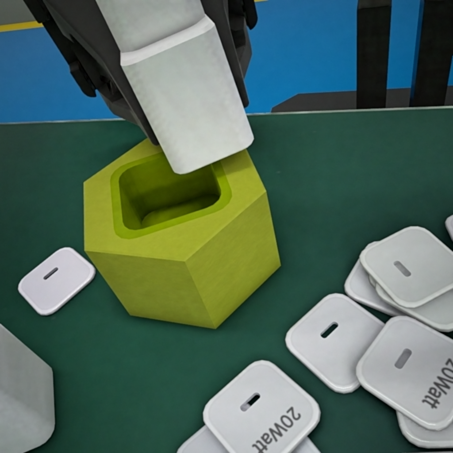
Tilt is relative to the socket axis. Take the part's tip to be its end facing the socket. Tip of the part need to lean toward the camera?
No
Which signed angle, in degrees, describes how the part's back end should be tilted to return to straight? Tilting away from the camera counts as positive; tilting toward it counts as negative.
-10°
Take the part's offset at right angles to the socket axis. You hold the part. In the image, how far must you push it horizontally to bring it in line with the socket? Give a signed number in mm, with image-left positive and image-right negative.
+21.0 mm
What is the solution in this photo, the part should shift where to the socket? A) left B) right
A
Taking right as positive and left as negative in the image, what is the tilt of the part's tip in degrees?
5°
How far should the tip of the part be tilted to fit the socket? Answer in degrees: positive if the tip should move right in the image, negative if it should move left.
-5°
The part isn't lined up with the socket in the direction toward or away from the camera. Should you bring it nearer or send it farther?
Nearer
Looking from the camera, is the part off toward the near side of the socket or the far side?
Far side
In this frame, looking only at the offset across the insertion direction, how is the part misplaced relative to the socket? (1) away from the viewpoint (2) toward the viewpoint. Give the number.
1
